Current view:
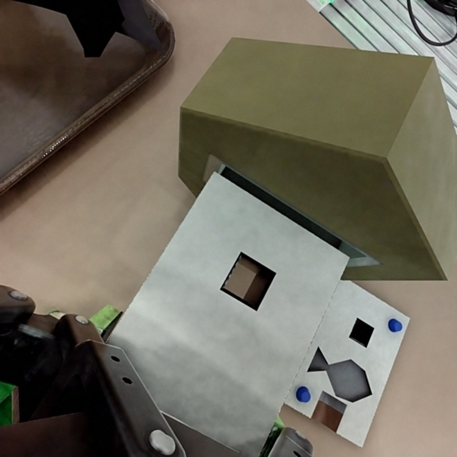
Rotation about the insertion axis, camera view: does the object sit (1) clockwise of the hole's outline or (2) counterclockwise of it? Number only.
1

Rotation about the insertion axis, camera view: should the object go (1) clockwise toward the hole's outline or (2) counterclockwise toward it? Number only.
2

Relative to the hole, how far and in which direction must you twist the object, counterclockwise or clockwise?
Twist it 2° counterclockwise.

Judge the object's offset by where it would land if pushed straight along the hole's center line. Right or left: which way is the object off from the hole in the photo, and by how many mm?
Left, 3 mm

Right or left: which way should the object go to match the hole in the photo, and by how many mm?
Right, 3 mm

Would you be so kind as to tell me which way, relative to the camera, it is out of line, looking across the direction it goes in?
Toward the camera

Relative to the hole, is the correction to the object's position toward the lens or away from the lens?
Away from the lens
